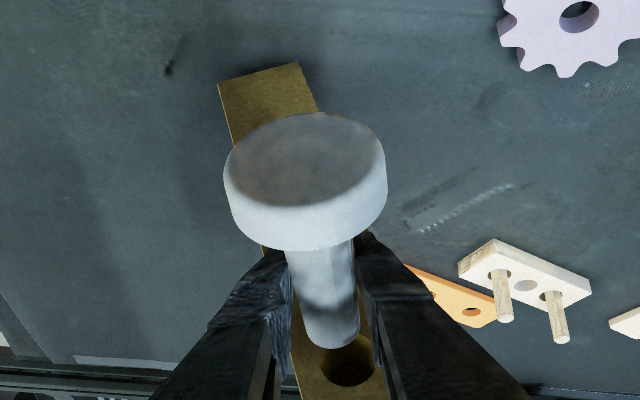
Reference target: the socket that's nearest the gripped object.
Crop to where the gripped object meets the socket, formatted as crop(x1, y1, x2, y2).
crop(180, 120, 460, 400)
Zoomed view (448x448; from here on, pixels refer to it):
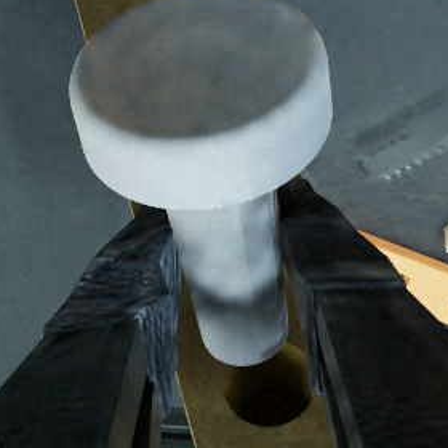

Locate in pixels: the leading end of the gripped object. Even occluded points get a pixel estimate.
x=245, y=330

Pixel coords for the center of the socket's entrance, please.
x=268, y=381

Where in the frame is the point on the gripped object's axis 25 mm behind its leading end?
x=226, y=225

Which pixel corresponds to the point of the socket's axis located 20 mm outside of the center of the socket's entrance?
x=259, y=326

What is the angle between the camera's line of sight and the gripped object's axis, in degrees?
36

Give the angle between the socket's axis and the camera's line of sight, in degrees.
25

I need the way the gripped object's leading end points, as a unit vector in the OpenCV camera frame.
[0.12, 0.73, 0.67]

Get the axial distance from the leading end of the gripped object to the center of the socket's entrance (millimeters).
15

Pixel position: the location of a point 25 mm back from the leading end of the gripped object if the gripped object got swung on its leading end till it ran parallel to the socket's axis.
x=228, y=247

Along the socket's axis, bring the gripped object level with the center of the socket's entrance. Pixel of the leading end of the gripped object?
x=253, y=371

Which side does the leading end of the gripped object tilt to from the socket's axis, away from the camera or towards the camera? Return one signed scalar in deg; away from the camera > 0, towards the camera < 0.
-9

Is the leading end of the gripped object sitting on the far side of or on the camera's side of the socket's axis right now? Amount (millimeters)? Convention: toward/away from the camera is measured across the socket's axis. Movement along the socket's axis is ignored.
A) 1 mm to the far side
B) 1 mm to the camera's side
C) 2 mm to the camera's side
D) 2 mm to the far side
D

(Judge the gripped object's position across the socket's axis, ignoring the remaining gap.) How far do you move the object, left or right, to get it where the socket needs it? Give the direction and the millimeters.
2 mm right

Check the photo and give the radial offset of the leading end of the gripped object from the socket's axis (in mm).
3
